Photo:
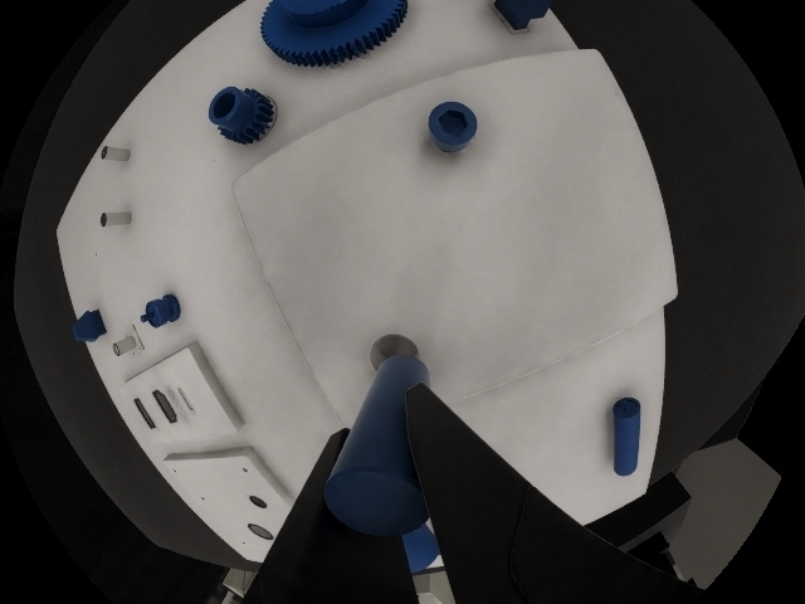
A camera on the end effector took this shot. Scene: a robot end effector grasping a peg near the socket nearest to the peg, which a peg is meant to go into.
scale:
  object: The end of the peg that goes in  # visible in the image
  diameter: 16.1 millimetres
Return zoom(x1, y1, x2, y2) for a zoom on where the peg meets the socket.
zoom(280, 250, 570, 540)
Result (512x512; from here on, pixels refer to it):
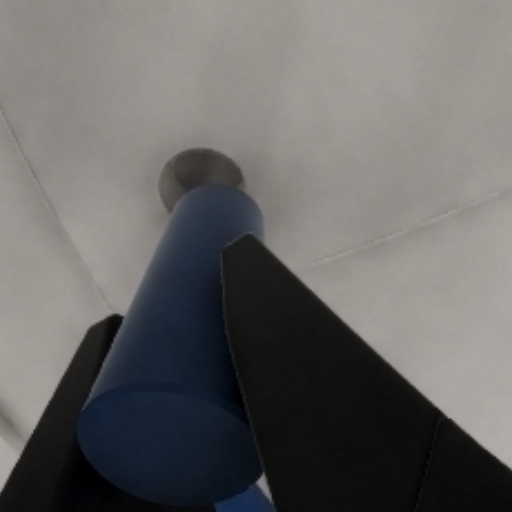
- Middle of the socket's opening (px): [201, 189]
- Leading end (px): [217, 227]
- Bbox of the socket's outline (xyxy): [159, 148, 245, 227]
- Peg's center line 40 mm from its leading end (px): [183, 383]
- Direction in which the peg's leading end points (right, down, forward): [0.08, -0.13, 0.99]
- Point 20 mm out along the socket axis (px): [188, 243]
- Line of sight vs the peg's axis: 23°
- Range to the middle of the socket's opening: 9.8 cm
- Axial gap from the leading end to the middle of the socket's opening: 13.7 mm
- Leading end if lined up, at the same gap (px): [193, 224]
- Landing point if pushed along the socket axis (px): [223, 192]
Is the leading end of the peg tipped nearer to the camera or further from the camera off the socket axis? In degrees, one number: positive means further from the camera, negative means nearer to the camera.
6
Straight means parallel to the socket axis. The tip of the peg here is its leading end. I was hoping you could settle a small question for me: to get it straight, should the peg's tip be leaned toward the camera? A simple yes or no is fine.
Yes
